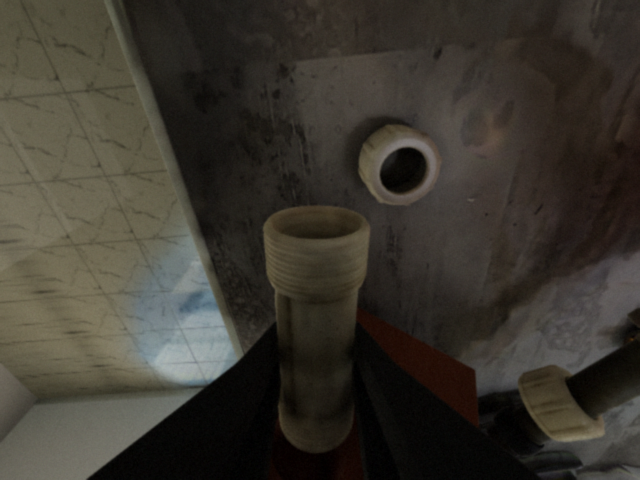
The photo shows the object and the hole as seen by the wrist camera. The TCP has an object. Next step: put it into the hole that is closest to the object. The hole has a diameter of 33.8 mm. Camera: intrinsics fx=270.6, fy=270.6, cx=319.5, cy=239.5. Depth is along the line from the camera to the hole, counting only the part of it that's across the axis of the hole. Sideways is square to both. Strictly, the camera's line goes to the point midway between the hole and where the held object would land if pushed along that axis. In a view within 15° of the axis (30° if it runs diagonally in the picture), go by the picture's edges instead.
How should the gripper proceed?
Swing the object's tail end 15° right, pivoting on its leading end. Move the object 2 mm right and 4 mm closer to the camera. Then push it straight in.

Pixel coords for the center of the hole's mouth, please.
(309, 442)

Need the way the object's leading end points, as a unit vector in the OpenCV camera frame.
[-0.01, 0.91, 0.41]

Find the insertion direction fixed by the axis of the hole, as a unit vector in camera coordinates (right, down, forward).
[-0.26, 0.84, 0.47]

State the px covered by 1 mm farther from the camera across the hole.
2.5

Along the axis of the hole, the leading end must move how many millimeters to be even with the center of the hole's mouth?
13 mm

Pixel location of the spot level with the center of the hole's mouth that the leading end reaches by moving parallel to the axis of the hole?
(309, 429)

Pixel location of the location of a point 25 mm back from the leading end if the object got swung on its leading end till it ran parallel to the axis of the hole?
(332, 378)

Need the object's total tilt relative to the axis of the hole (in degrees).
15
